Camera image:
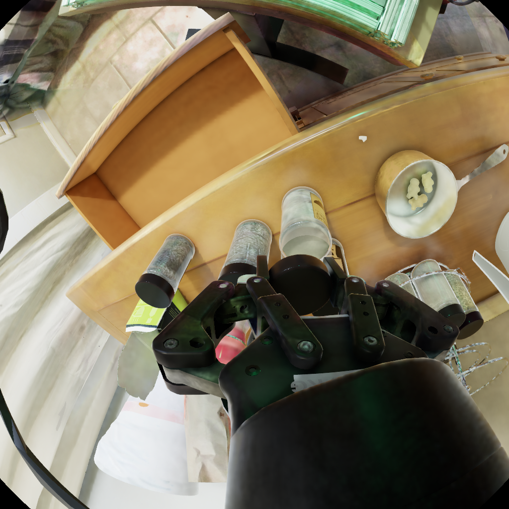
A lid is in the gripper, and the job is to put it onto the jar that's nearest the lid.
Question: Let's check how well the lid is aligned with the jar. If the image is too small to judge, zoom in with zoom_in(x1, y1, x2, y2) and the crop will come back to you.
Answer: zoom_in(230, 210, 360, 340)
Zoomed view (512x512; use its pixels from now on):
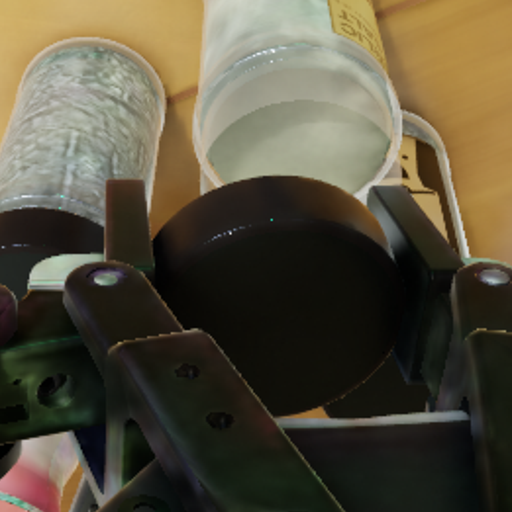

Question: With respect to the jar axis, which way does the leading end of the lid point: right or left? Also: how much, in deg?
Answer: 9 degrees left

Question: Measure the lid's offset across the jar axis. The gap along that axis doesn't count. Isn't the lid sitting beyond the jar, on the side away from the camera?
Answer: Yes

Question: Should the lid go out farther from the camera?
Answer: No

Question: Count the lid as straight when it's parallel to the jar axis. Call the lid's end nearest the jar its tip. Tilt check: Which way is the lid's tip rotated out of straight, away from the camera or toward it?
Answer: The tip is rotated 6° away from the camera.

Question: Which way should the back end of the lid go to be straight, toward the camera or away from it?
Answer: Away from the camera, by 6°.
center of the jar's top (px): (298, 143)
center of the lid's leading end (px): (265, 281)
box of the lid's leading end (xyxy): [138, 174, 389, 372]
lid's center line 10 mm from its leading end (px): (274, 319)
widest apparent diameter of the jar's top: 179 px
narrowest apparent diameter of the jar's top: 143 px
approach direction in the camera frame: [0.13, -0.63, 0.77]
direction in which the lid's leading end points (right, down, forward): [0.00, -0.54, 0.84]
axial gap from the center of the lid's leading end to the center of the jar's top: 38.5 mm
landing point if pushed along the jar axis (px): (264, 148)
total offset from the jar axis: 7.1 mm
